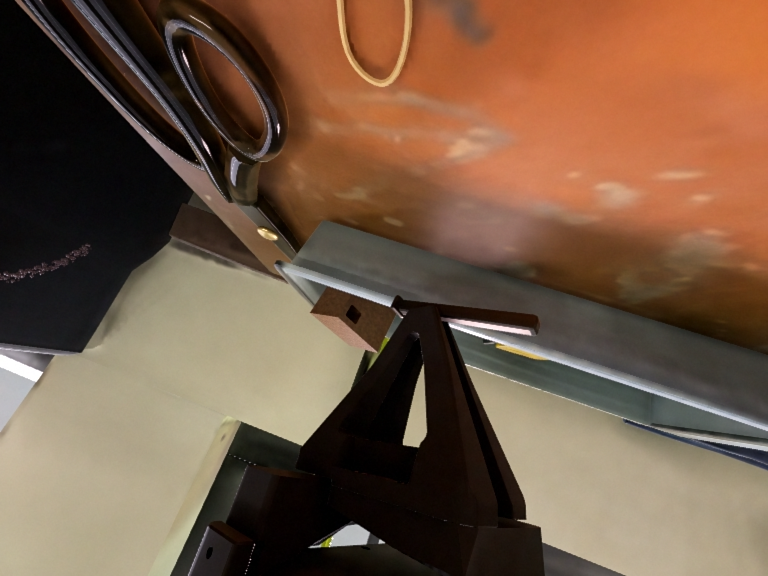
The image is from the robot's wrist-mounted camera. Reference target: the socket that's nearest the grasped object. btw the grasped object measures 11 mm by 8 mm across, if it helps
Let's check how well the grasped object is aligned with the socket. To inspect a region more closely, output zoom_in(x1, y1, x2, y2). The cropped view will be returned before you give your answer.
zoom_in(270, 180, 470, 380)
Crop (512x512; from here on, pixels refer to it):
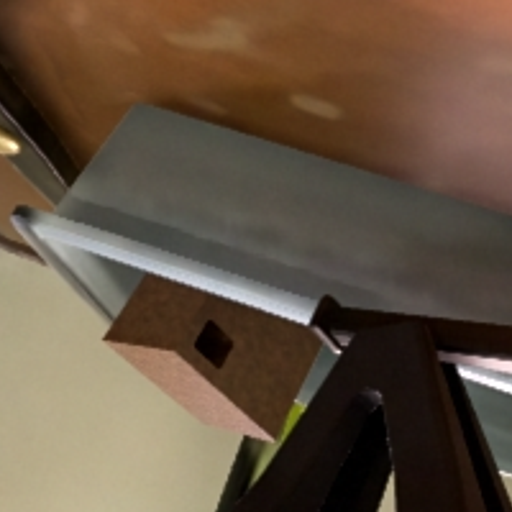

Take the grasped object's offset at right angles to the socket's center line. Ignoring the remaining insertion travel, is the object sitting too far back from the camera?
No.

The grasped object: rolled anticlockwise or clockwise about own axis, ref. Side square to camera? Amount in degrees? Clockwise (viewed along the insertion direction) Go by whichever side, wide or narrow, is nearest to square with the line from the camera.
29 degrees clockwise

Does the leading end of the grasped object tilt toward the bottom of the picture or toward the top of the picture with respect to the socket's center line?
up

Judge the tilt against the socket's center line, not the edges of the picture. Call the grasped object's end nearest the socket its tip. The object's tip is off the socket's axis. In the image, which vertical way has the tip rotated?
Up

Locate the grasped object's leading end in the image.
(327, 323)

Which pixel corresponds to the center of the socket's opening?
(214, 344)

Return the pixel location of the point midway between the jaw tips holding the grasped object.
(402, 336)

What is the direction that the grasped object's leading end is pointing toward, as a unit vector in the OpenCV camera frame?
[-0.70, -0.06, 0.71]

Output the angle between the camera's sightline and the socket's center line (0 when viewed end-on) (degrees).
41

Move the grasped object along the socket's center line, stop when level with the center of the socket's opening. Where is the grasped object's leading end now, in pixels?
(164, 308)

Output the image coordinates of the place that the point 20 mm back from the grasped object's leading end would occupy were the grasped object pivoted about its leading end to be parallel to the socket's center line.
(408, 330)
